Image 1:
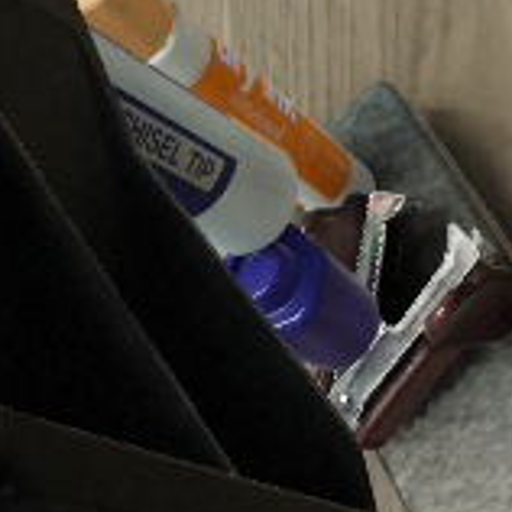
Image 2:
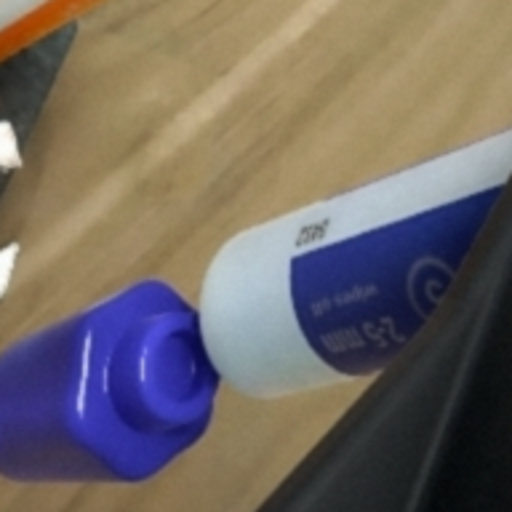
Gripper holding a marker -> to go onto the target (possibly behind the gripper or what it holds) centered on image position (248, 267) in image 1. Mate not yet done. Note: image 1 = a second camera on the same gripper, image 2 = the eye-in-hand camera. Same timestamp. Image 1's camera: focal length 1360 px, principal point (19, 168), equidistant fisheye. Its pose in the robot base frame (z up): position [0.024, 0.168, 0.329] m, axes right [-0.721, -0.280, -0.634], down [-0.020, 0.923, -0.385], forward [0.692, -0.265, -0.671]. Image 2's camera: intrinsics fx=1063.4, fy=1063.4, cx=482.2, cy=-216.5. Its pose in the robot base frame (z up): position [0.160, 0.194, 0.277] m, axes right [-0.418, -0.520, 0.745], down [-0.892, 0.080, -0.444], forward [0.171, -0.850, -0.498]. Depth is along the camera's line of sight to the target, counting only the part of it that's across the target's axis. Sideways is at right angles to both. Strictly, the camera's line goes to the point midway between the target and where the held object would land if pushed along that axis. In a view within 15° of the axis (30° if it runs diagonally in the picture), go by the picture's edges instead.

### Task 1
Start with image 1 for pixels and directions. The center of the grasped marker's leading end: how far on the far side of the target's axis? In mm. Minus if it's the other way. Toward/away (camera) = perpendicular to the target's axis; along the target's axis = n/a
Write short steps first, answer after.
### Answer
Image 1: leading end at (248, 198), target at (248, 267)
Image 2: leading end at (265, 310), target at (183, 365)
Let g be the gap along the axis, d the offset away from image 1's camera, and s the offset downward in image 1
s ≈ -8.4 mm
In image 1 it looks 5.5 mm out along the axis: 0.61 g + 0.79 d + 0.03 s = 5.5
In image 2 it looks -3.1 mm across the axis (down is positive): -0.99 d - 0.15 s = -3.1
Solving: g = 3.7 mm, d = 4.4 mm
Final answer: 4.4

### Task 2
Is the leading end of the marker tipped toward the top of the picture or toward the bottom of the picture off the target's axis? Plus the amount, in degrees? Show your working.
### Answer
Leading end at (248, 198)
20 mm back along its center line: (170, 153)
If it were straight, that would be at (174, 145)
The difference has a component of 8.9 px toward the bottom of the picture
At about 7.27 px/mm, that's 8.9 / 7.27 = 1.2 mm
Its tail end leans asin(1.2 / 20) = 3° that way, so its leading end points toward the top of the picture
Final answer: 3° up

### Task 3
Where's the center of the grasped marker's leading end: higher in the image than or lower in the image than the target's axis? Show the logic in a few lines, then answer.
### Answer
Leading end at (248, 198), target at (248, 267)
Gap along the axis ≈ 3.6 mm
Pushed straight on, it lands at (261, 207)
Its miss has a component of 56.2 px toward the top of the picture
Scale that way ≈ 6.71 px/mm
Offset = 56.2 / 6.71 = 8.4 mm
Final answer: higher
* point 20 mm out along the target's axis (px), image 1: (174, 219)
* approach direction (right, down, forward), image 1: [0.63, 0.38, 0.67]
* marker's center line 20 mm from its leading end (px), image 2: (381, 273)
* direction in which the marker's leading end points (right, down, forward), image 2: [-0.71, 0.45, 0.54]
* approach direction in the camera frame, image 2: [-0.75, 0.44, 0.50]
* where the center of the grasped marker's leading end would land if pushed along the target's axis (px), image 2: (245, 316)

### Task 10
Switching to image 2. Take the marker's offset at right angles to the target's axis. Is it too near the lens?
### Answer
No

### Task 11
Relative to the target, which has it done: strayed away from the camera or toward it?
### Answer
away
